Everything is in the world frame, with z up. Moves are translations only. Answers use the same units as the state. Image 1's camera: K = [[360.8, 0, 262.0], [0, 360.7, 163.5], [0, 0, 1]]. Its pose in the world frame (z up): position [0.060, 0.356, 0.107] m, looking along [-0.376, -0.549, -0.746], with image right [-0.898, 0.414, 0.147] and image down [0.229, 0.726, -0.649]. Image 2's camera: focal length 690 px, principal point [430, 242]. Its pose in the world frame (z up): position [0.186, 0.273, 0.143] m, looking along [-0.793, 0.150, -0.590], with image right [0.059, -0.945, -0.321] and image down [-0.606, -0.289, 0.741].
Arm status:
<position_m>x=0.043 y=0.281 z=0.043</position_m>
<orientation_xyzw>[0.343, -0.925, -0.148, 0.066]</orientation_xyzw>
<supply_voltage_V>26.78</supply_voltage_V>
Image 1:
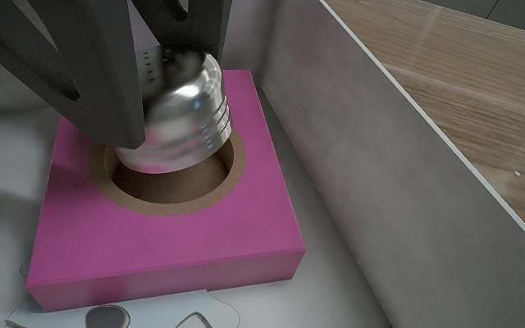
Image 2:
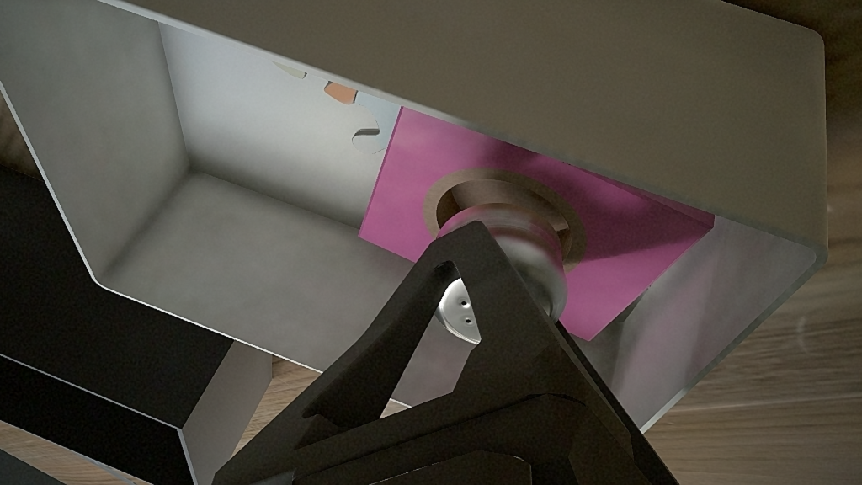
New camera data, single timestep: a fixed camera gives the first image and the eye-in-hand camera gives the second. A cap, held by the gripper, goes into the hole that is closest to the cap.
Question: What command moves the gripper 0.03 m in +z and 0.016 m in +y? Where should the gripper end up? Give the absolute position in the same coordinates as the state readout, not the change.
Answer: x=0.043 y=0.297 z=0.073
